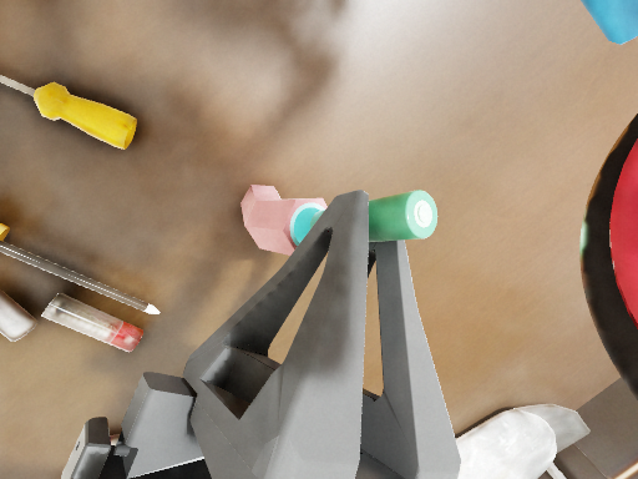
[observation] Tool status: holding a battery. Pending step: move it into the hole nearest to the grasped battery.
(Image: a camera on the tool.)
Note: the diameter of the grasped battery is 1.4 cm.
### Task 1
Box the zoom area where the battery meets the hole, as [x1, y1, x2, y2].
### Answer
[240, 110, 430, 300]
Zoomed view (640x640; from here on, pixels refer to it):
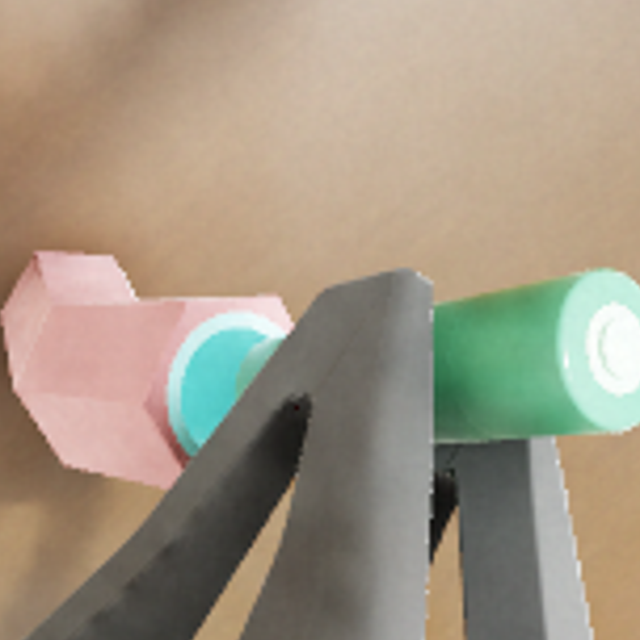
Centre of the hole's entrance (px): (239, 394)
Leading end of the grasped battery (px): (280, 396)
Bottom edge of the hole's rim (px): (232, 461)
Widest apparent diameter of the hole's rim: 135 px
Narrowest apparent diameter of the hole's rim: 113 px
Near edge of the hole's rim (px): (180, 389)
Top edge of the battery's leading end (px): (281, 338)
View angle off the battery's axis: 35.6 deg
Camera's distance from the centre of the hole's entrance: 14.0 cm
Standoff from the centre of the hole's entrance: 5 mm
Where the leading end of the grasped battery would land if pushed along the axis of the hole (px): (256, 393)
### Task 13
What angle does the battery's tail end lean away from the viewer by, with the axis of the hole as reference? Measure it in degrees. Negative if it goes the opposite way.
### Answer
-0.9
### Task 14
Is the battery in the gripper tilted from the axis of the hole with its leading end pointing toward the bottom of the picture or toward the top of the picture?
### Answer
Down
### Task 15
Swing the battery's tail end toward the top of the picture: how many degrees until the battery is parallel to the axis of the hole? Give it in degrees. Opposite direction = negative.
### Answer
-7.6
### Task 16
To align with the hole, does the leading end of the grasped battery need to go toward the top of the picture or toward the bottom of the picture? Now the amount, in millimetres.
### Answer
0 mm
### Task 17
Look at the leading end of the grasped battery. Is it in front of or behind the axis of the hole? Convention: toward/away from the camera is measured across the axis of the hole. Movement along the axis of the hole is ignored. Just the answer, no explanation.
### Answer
Behind
